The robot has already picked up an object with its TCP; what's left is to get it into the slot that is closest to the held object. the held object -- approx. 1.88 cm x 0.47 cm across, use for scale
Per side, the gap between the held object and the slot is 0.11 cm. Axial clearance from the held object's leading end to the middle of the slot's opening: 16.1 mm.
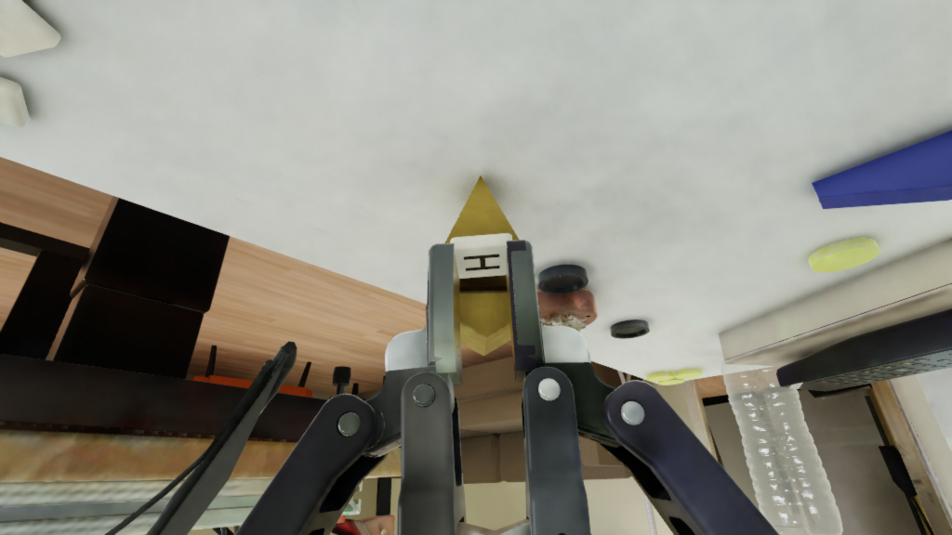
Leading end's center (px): (483, 271)
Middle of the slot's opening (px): (484, 282)
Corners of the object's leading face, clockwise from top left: (455, 267), (511, 263), (512, 275), (456, 280)
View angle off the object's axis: 30°
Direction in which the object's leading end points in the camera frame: [0.06, 0.50, 0.86]
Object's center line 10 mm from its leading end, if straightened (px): (485, 257)
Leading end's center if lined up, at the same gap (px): (486, 262)

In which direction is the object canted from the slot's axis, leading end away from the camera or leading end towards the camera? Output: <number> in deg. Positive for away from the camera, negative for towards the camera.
-3

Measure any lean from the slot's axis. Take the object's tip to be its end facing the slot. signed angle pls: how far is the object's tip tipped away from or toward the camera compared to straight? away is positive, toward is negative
-3°

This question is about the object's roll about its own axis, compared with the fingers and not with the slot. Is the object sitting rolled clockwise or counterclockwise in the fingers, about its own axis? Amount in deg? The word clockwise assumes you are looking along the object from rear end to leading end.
2° counterclockwise

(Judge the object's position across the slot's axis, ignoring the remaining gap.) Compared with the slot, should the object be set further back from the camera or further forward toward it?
Further back

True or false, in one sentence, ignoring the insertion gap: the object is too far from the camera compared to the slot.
False, it is not too far from the camera.

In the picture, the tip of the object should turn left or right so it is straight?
left

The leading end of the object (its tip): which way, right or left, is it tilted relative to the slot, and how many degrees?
Right, 5°
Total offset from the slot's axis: 3.6 mm
